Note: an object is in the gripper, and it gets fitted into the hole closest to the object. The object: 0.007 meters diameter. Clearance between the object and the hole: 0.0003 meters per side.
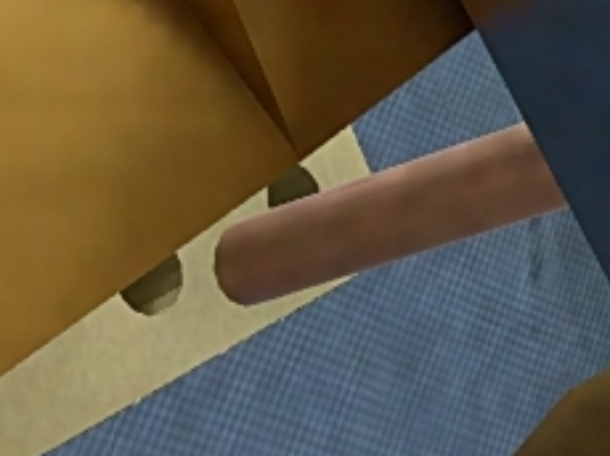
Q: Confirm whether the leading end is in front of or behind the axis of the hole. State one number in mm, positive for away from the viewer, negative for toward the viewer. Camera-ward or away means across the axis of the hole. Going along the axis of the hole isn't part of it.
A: -0.6
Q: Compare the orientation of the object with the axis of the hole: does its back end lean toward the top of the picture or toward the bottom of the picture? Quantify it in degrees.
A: 6.3° down
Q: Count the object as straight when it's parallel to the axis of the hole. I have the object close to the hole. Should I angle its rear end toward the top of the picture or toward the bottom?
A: Top
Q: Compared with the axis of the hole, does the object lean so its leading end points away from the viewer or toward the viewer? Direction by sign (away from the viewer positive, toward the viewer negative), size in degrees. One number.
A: 10.0
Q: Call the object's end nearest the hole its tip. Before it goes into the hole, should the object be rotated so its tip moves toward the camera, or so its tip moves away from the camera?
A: It should be rotated so its tip moves toward the camera.
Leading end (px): (243, 263)
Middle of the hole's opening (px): (148, 271)
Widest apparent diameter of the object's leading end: 88 px
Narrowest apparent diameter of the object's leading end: 68 px
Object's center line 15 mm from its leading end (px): (367, 222)
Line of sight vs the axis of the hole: 46.5°
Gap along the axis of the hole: 9.9 mm
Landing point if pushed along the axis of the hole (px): (156, 308)
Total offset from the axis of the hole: 3.2 mm
